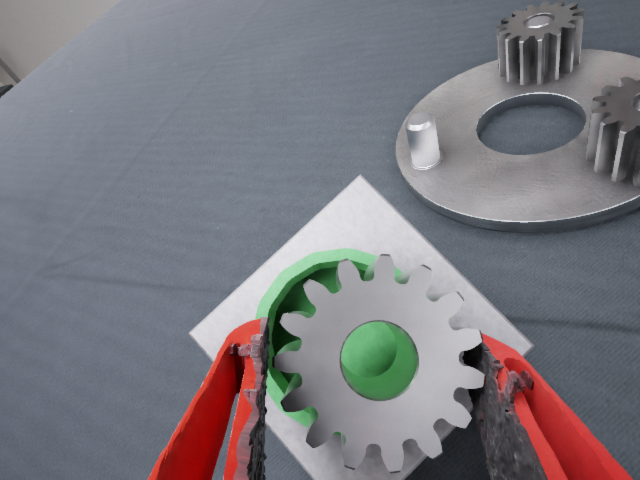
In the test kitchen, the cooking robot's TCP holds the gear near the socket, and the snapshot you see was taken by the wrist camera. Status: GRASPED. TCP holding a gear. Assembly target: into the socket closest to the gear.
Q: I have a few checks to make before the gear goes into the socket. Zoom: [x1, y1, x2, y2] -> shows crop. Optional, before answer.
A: [210, 150, 540, 480]
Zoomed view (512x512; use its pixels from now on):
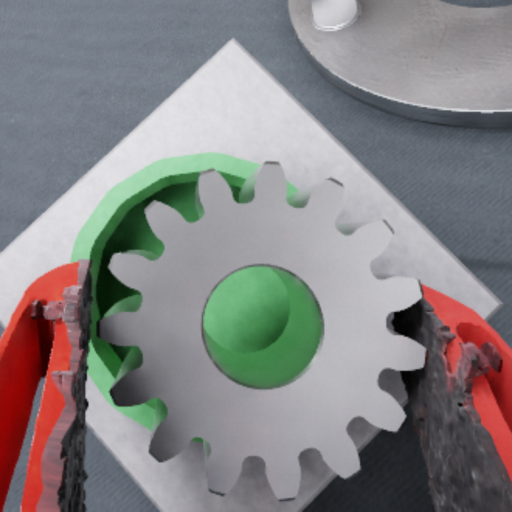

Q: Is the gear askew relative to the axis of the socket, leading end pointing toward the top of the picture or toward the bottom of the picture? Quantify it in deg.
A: 2° up

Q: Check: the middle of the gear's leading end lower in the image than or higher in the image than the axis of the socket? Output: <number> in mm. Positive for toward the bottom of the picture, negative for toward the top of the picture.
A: +1.7

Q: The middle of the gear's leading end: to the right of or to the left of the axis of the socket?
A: right

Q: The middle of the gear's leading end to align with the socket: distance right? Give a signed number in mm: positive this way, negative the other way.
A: -6.3

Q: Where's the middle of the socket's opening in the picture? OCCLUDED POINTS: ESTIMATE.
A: (205, 292)

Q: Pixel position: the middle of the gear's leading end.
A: (244, 305)

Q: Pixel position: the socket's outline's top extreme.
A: (204, 170)

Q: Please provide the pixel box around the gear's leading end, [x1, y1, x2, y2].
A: [117, 178, 372, 439]

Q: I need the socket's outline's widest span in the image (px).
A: 252

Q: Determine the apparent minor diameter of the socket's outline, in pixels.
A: 243

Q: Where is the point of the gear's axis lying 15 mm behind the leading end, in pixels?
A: (253, 316)

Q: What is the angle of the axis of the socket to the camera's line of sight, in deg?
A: 3

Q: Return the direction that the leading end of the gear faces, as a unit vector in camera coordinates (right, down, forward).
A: [0.02, 0.15, 0.99]

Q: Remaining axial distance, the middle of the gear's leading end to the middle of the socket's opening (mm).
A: Hard to tell when looking along the axis: probably 6 to 19 mm. A look from the side would help.

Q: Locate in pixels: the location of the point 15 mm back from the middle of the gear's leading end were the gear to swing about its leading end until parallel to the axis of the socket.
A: (251, 313)

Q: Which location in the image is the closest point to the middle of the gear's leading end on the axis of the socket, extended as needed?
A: (206, 295)

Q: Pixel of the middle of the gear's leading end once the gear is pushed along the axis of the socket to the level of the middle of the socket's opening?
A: (241, 302)

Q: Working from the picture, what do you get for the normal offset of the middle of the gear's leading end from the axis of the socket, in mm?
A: 6.5
